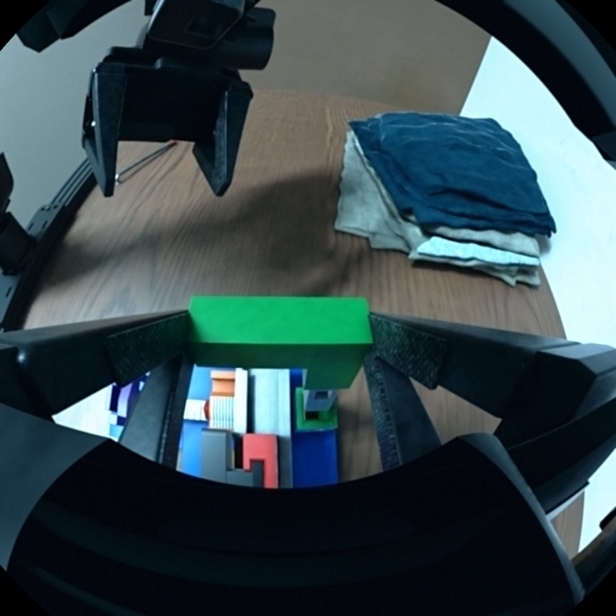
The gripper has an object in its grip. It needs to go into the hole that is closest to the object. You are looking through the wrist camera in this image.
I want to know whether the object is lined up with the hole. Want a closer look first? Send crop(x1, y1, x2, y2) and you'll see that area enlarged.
crop(260, 360, 360, 460)
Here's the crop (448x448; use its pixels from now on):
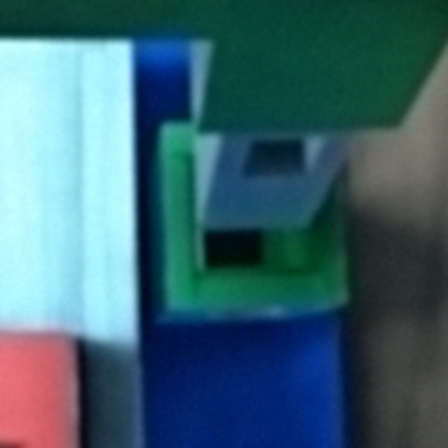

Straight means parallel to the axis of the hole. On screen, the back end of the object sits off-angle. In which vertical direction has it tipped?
Up

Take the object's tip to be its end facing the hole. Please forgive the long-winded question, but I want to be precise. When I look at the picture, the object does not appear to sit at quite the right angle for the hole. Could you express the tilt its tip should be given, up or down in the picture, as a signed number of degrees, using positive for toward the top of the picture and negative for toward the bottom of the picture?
+10°

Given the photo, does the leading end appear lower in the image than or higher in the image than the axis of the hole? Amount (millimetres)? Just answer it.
higher, 2.6 mm

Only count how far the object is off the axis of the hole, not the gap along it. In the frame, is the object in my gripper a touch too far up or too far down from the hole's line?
up

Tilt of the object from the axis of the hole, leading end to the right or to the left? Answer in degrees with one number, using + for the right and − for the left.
1

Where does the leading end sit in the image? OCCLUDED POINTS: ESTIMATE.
(246, 190)

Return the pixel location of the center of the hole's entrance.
(254, 214)

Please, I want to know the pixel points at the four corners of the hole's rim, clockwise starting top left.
(191, 157), (310, 154), (317, 270), (195, 275)

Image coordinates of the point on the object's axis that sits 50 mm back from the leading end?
(297, 31)

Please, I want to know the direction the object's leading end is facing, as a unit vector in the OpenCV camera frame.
[-0.08, 0.60, 0.79]

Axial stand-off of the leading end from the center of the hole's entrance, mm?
Unclear when looking along the axis: about 3 to 21 mm. A look from the side would settle it.

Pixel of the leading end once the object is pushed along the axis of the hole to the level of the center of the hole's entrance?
(241, 195)

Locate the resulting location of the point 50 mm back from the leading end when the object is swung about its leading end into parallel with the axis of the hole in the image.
(306, 114)

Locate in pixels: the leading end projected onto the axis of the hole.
(259, 209)
